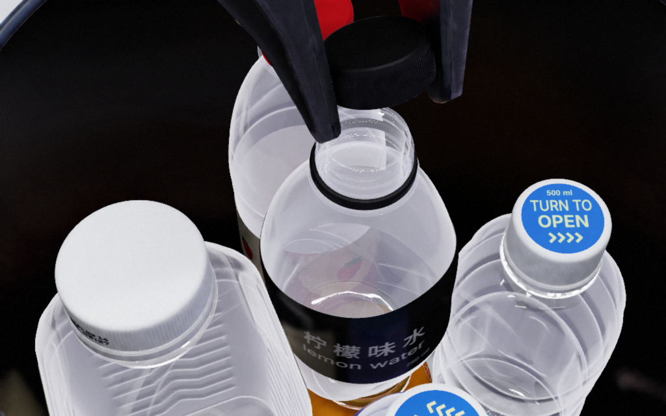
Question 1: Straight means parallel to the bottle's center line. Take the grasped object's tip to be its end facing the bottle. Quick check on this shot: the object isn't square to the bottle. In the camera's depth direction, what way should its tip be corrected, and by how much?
Away from the camera, 18°
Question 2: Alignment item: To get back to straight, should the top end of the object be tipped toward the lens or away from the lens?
The top end should be tipped 18° toward the lens.
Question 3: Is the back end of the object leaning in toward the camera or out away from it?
away
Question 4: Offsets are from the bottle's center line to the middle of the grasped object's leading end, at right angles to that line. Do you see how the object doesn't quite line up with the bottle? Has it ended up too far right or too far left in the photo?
It's ended up too far right.
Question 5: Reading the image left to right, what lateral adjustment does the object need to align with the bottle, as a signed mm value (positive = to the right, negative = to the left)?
-2.6 mm
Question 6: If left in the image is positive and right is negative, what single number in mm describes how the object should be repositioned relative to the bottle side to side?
+2.6 mm
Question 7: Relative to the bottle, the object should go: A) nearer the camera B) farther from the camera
A
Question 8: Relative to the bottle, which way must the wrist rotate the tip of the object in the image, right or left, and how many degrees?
Left, 14 degrees
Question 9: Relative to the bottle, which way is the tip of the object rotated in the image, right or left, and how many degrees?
Right, 14 degrees
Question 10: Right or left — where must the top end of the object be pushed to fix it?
It must be pushed to the right.
